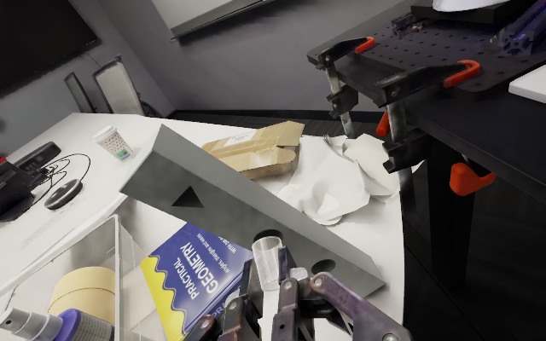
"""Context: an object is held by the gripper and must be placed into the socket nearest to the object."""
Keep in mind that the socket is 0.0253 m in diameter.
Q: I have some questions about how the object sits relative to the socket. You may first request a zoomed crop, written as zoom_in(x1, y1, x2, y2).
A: zoom_in(220, 210, 320, 310)
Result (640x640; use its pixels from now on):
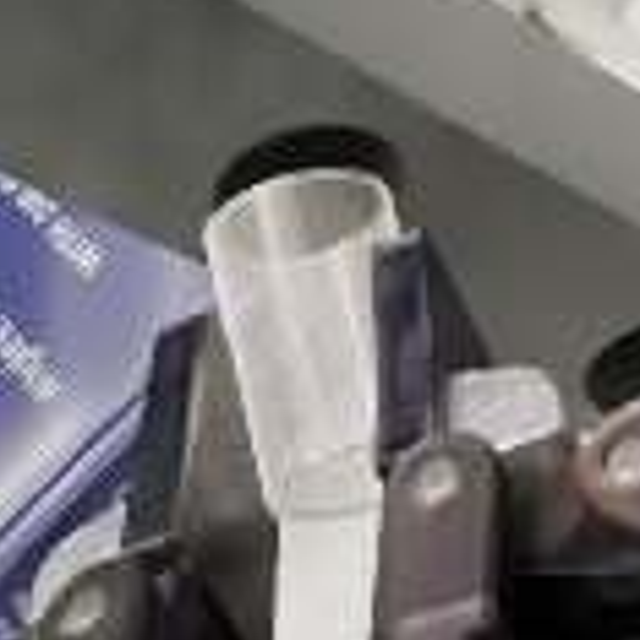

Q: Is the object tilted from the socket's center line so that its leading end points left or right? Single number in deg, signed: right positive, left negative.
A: -1

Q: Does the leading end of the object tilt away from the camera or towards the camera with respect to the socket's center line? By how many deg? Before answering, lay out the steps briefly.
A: Leading end at (298, 217)
30 mm back along its center line: (352, 451)
If it were straight, that would be at (342, 428)
The difference has a component of 30.9 px away from the camera
At about 4.87 px/mm, that's 30.9 / 4.87 = 6.3 mm
Its tail end leans asin(6.3 / 30) = 12° that way, so its leading end points towards the camera
So: 12 degrees towards

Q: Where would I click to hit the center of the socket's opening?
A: (310, 192)

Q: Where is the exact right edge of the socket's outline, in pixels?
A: (405, 170)

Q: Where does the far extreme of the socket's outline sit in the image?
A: (322, 252)

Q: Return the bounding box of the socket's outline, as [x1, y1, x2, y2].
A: [212, 124, 406, 256]

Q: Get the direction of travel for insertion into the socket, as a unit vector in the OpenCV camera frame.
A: [-0.19, -0.57, 0.80]

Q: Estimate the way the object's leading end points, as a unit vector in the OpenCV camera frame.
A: [-0.23, -0.72, 0.66]

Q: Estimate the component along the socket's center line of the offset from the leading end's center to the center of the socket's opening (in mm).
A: 3.4

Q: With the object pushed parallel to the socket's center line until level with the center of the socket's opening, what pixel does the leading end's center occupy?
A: (293, 196)
